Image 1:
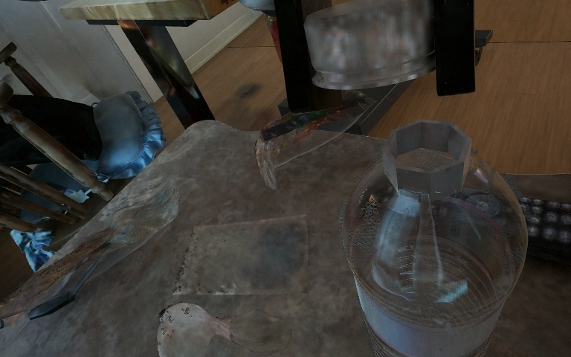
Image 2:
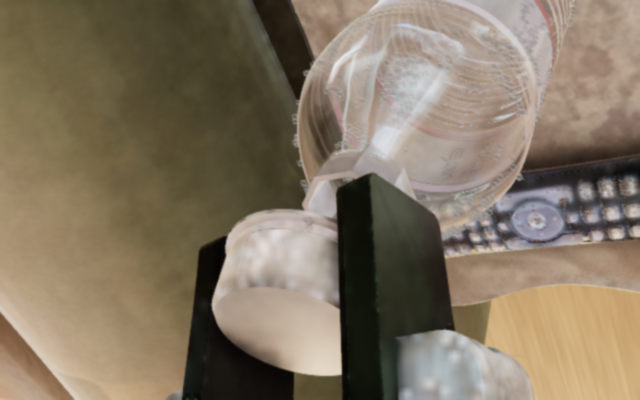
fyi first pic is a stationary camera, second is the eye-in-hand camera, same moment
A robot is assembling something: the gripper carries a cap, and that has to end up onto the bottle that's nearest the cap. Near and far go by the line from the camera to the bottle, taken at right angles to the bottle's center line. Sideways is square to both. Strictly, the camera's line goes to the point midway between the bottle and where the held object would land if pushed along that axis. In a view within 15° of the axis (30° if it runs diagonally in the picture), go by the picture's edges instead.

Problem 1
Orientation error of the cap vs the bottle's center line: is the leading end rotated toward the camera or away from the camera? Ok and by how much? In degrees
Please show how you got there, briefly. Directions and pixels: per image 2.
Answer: Leading end at (308, 265)
10 mm back along its center line: (293, 313)
If it were straight, that would be at (283, 304)
The difference has a component of 3.5 px away from the camera
At about 3.64 px/mm, that's 3.5 / 3.64 = 1.0 mm
Its back end leans asin(1.0 / 10) = 6° that way, so its leading end points toward the camera
So: Toward, 6°
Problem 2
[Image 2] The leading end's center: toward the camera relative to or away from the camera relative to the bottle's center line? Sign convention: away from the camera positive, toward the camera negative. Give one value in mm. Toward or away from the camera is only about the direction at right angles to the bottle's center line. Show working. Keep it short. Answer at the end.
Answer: Image 2: leading end at (308, 265), bottle at (351, 216)
Image 1: leading end at (375, 68), bottle at (425, 144)
Let g be the gap along the axis, d the offset away from image 2's camera, and s the offset to the right in image 2
s ≈ -2.0 mm
In image 2 it looks 11.5 mm out along the axis: 0.68 g + 0.73 d + 0.01 s = 11.5
In image 1 it looks -10.8 mm across the axis (right is positive): 0.9 d - 0.44 s = -10.8
Solving: g = 30.9 mm, d = -13.0 mm
So: -13.0
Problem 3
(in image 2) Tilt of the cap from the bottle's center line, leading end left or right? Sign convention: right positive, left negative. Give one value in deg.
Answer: -13
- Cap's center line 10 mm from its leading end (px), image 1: (371, 23)
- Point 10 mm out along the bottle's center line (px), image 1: (425, 117)
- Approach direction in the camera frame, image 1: [0.28, 0.69, 0.67]
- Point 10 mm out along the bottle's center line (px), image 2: (334, 242)
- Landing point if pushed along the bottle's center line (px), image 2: (367, 173)
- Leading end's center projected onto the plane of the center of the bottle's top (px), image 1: (385, 162)
